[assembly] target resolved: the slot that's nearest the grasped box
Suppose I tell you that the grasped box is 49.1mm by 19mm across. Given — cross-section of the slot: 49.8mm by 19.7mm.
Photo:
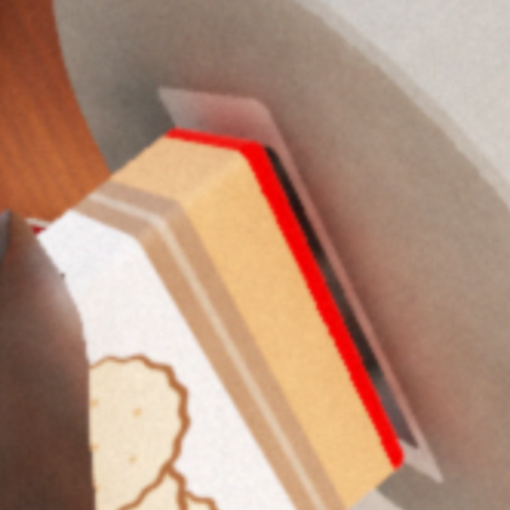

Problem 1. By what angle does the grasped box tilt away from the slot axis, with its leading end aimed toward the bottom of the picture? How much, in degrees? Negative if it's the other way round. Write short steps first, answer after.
Leading end at (300, 299)
20 mm back along its center line: (171, 404)
If it were straight, that would be at (173, 408)
The difference has a component of 3.8 px toward the top of the picture
At about 8.48 px/mm, that's 3.8 / 8.48 = 0.4 mm
Its tail end leans asin(0.4 / 20) = 1° that way, so its leading end points toward the bottom of the picture
Answer: 1
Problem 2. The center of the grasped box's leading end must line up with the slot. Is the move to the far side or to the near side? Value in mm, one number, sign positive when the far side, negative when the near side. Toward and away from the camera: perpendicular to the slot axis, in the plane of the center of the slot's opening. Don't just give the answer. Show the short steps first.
Leading end at (300, 299), slot at (309, 298)
Gap along the axis ≈ 2.8 mm
Pushed straight in, it lands at (317, 284)
Its miss has a component of 15.7 px to the near side
Scale that way ≈ 2.72 px/mm
Offset = 15.7 / 2.72 = 5.8 mm
Answer: 5.8
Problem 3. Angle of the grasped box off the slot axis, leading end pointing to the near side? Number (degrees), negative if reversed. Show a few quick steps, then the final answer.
If it were straight, the grasped box would be seen about 72° from end-on
It's seen about 71° from end-on
Its tail end leans 72 - 71 = 1° to the near side, so its leading end points to the far side
Answer: -1
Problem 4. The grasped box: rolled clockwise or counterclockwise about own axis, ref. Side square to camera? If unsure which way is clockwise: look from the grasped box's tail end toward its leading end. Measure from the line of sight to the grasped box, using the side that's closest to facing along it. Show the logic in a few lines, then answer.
Across its leading end, its midline runs from (215, 125) to (366, 436)
Square to the camera, that would run from (170, 142) to (430, 457)
So it's rolled about 36° clockwise
Answer: Clockwise
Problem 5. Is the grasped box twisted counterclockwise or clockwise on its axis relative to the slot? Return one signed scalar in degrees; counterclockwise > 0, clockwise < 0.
1
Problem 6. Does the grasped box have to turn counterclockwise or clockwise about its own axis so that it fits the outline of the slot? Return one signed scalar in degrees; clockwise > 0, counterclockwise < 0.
1
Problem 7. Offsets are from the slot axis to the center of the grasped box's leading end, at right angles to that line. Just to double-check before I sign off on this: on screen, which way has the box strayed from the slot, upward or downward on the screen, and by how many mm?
Upward, 0.6 mm
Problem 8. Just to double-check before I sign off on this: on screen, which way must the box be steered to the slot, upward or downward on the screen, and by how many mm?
Downward, 0.6 mm
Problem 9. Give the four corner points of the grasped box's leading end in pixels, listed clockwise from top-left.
(172, 114), (265, 138), (414, 466), (323, 409)
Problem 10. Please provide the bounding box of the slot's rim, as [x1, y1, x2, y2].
[181, 122, 423, 456]
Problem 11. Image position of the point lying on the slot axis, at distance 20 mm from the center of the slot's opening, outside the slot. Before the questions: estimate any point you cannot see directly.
(188, 401)
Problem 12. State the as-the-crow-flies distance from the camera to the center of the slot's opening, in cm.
12.7 cm
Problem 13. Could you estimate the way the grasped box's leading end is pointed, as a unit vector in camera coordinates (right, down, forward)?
[0.77, -0.63, 0.07]
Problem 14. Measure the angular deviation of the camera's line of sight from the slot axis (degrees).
72
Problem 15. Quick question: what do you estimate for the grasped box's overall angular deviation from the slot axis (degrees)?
2
